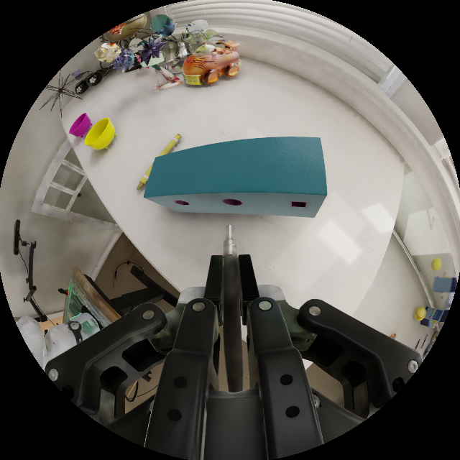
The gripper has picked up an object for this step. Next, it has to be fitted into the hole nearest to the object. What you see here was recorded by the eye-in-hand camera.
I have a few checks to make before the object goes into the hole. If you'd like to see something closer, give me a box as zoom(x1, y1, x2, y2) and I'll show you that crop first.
zoom(170, 190, 280, 300)
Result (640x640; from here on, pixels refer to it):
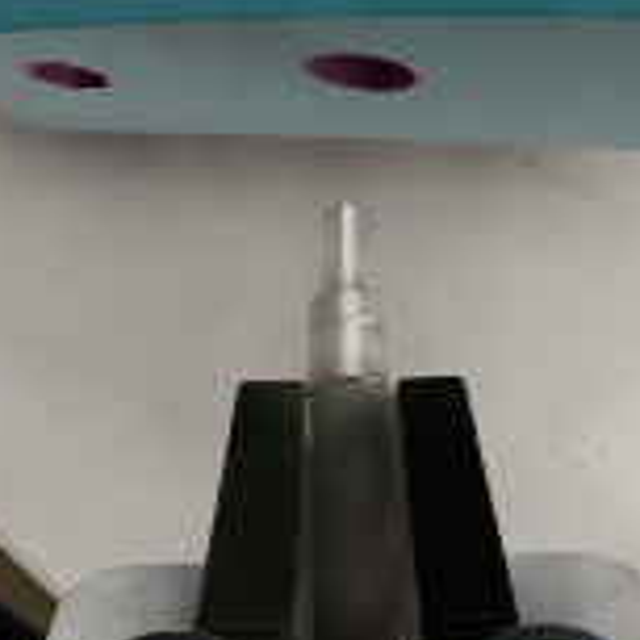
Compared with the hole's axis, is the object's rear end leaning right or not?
yes
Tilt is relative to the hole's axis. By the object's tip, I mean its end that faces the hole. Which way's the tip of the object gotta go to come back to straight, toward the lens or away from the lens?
Toward
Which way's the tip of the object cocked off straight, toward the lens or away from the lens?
Away
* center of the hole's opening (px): (362, 73)
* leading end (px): (344, 214)
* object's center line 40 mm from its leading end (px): (355, 551)
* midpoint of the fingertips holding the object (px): (355, 464)
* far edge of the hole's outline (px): (360, 89)
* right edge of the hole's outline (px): (417, 80)
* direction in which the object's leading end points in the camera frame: [-0.03, -0.90, 0.43]
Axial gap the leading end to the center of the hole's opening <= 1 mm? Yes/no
no
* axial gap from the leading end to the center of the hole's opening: 17.9 mm
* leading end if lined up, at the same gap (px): (343, 214)
